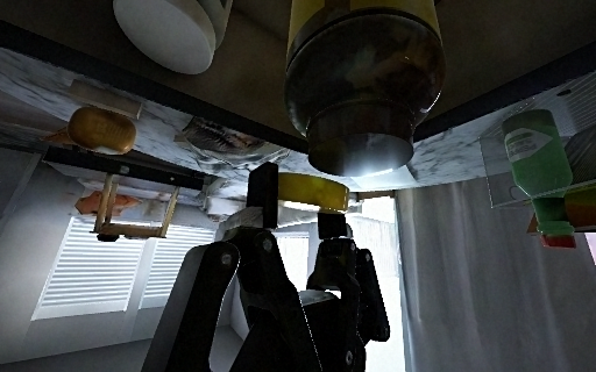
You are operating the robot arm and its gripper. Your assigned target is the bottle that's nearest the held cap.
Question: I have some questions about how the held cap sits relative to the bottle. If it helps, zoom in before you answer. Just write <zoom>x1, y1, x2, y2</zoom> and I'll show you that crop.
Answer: <zoom>220, 90, 480, 350</zoom>
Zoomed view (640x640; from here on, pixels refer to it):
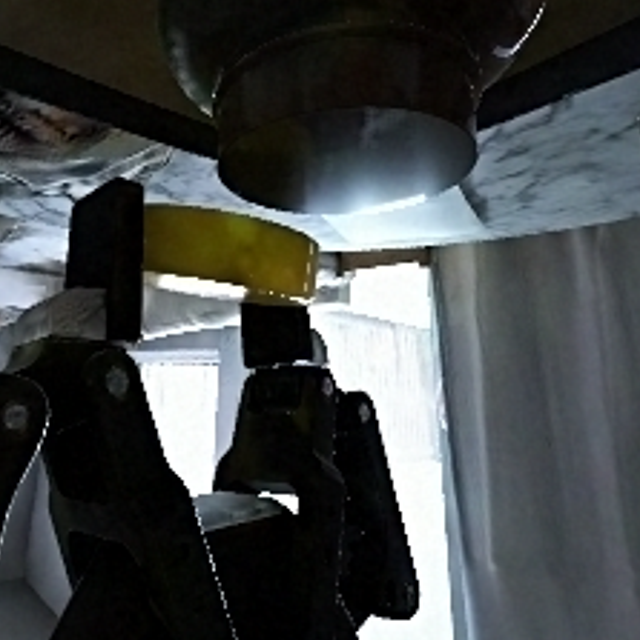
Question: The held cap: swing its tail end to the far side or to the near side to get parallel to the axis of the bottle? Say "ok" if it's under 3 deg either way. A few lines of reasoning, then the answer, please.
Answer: If it were straight, the held cap would be seen about 73° from end-on
It's seen about 79° from end-on
Its tail end leans 79 - 73 = 6° to the far side, so its leading end points to the near side
Answer: Near side
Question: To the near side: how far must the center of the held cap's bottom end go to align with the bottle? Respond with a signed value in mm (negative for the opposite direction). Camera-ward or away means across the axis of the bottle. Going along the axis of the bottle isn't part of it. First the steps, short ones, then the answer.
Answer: Leading end at [211, 234], bottle at [338, 175]
Gap along the axis ≈ 4.3 mm
Pushed straight on, it lands at [212, 219]
Its miss has a component of 44.3 px to the far side
Scale that way ≈ 1.55 px/mm
Offset = 44.3 / 1.55 = 28.6 mm
Answer: +28.6
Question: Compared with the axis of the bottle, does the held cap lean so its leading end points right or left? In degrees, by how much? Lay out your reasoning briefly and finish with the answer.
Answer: Leading end at [211, 234]
10 mm back along its center line: [205, 270]
If it were straight, that would be at [209, 270]
The difference has a component of 4.4 px left
At about 3.76 px/mm, that's 4.4 / 3.76 = 1.2 mm
Its tail end leans asin(1.2 / 10) = 7° that way, so its leading end points right
Answer: Right, 7 deg
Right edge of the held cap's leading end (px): [319, 249]
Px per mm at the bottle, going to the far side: 2.2
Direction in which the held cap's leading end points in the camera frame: [0.17, -0.97, 0.19]
